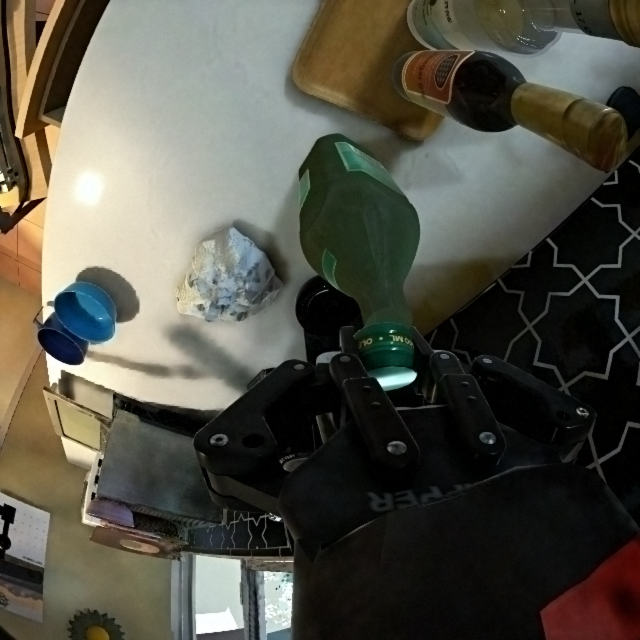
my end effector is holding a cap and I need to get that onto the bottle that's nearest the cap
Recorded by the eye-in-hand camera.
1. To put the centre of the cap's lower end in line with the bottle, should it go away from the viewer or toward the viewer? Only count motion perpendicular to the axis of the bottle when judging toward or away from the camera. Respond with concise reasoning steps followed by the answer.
Leading end at (381, 338), bottle at (388, 324)
Gap along the axis ≈ 4.5 mm
Pushed straight on, it lands at (379, 331)
Its miss has a component of 4.5 px away from the viewer
Scale that way ≈ 1.25 px/mm
Offset = 4.5 / 1.25 = 3.6 mm
Final answer: toward
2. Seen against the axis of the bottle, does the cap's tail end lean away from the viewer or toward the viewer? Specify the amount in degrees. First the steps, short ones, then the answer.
If it were straight, the cap would be seen about 52° from end-on
It's seen about 60° from end-on
Its tail end leans 60 - 52 = 8° away from the viewer, so its leading end points toward the viewer
Final answer: 8 deg away
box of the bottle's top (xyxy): [364, 306, 412, 340]
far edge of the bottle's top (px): (392, 339)
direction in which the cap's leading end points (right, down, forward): [0.00, -0.82, 0.57]
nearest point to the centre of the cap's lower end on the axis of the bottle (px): (390, 330)
